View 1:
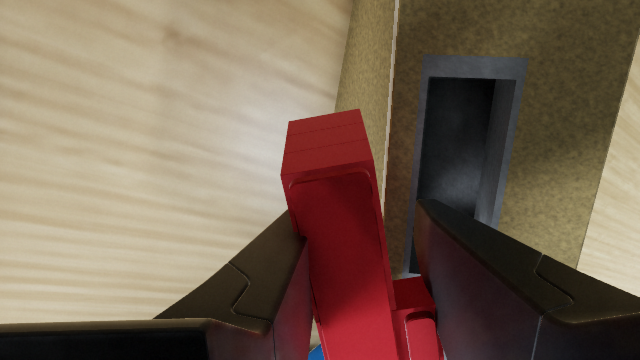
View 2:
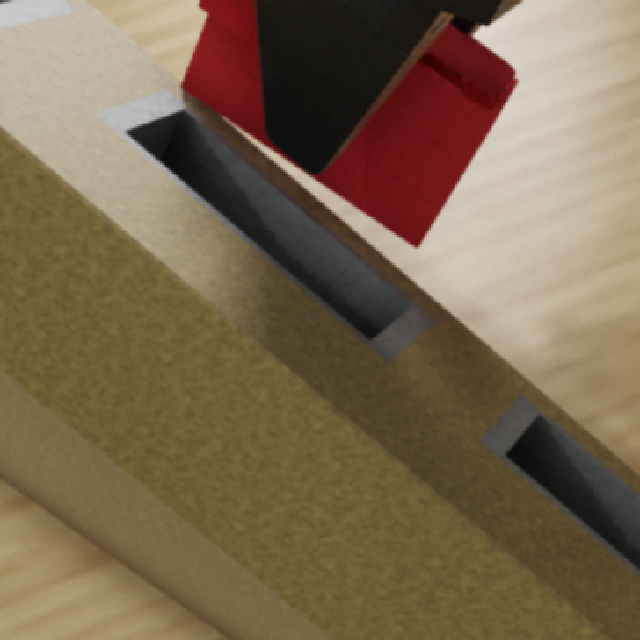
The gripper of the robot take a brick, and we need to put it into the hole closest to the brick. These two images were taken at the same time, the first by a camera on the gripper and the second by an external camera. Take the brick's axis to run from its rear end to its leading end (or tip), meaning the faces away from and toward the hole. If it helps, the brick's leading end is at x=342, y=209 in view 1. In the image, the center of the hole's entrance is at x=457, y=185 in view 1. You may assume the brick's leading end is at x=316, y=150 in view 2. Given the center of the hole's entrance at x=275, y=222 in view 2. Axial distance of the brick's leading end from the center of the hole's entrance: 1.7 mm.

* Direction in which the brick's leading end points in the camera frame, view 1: [-0.01, -0.42, 0.91]

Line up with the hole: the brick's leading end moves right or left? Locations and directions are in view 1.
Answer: Right

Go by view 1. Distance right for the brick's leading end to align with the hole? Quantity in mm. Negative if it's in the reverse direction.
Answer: 26.9

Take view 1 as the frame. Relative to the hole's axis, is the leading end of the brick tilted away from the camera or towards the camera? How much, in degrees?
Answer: Towards, 1.2 degrees
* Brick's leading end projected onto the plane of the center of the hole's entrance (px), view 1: x=342, y=206

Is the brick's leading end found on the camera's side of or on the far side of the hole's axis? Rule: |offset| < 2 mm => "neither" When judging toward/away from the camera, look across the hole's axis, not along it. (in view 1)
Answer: Far side

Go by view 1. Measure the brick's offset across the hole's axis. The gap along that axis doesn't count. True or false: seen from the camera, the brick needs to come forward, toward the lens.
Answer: True
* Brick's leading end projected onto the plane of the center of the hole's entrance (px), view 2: x=312, y=158

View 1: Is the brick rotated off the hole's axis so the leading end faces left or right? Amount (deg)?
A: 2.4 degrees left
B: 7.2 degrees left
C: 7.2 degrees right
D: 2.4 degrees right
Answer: B

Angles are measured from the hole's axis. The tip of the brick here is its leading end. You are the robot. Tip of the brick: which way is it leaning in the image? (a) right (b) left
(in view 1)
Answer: b

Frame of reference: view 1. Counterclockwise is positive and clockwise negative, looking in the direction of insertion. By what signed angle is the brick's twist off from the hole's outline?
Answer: +11.1°
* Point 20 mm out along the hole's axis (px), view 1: x=470, y=229

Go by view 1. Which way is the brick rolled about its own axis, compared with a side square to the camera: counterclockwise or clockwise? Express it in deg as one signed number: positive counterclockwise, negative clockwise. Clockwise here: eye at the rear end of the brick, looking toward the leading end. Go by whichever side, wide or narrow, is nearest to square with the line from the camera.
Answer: 4.5
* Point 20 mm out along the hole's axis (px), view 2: x=331, y=121
